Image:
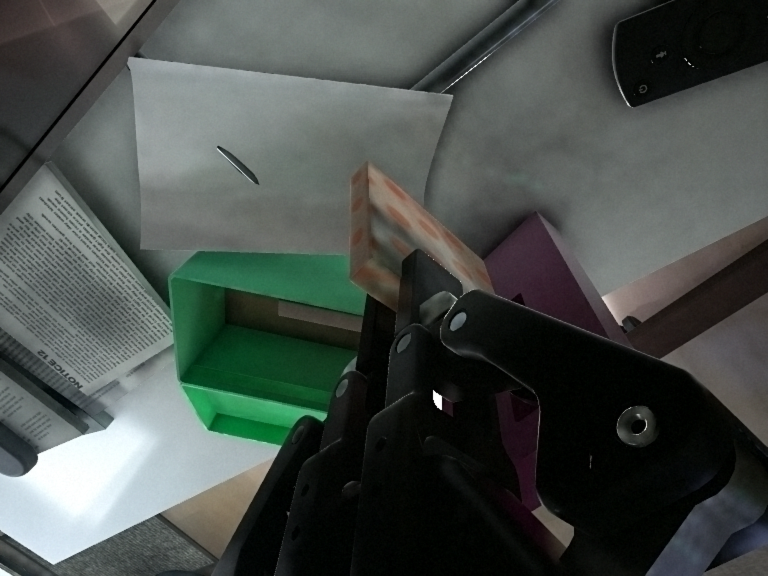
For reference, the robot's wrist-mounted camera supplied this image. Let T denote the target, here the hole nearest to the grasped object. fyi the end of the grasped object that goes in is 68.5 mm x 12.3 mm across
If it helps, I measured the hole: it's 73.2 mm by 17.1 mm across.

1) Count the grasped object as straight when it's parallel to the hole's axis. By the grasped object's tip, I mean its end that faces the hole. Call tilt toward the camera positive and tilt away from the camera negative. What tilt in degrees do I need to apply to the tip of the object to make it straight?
+14°

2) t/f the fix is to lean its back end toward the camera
false

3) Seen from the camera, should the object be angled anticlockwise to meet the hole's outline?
Yes

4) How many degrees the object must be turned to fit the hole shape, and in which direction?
4° counterclockwise

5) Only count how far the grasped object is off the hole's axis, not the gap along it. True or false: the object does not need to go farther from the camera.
True

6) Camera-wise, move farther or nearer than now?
Nearer

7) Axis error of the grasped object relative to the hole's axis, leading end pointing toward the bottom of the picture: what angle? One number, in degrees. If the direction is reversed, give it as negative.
-3

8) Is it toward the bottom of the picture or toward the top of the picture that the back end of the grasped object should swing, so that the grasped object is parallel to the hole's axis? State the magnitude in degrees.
3 deg up

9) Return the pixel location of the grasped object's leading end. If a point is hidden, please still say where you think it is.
(490, 316)

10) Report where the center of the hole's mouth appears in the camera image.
(518, 347)

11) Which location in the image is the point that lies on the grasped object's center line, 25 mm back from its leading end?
(450, 287)

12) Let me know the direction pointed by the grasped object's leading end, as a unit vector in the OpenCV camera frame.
[0.75, 0.49, 0.45]

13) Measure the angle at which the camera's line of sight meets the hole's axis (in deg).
61

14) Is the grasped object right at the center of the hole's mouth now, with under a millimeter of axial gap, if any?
no

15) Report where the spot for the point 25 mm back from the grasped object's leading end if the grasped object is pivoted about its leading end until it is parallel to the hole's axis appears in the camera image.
(447, 281)

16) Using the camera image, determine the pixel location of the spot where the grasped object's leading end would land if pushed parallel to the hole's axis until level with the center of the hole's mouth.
(510, 332)
